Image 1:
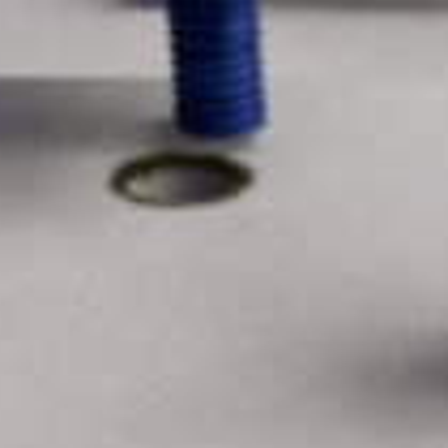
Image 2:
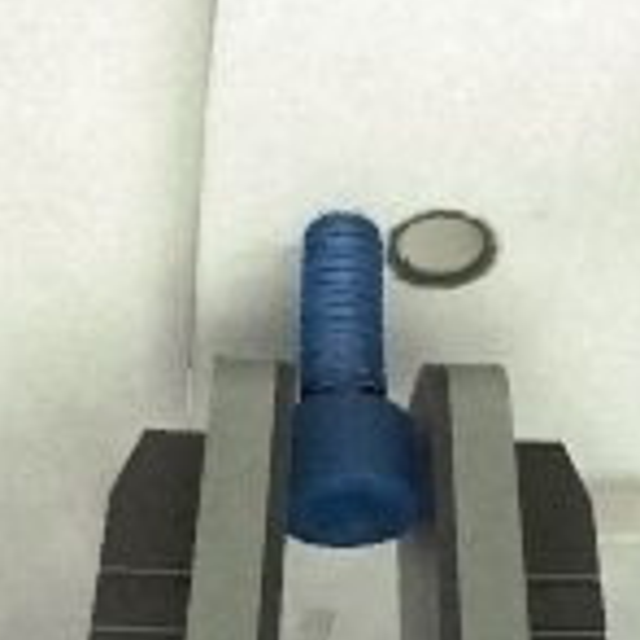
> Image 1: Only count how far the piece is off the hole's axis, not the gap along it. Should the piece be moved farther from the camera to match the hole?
No
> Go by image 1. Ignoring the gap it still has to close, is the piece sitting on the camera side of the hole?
No
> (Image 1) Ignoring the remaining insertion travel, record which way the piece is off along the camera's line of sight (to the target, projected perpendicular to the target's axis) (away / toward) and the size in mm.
Away, 9.7 mm
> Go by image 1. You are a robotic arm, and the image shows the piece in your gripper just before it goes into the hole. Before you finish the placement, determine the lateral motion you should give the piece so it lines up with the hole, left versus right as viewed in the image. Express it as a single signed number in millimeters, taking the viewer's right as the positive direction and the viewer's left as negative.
-3.5 mm
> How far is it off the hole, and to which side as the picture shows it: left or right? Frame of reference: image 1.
3.5 mm to the right
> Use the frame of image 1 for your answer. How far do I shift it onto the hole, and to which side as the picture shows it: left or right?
3.5 mm to the left
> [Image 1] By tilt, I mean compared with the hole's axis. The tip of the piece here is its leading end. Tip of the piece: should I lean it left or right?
Left.
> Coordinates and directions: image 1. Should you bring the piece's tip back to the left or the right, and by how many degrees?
The left, 3.6°
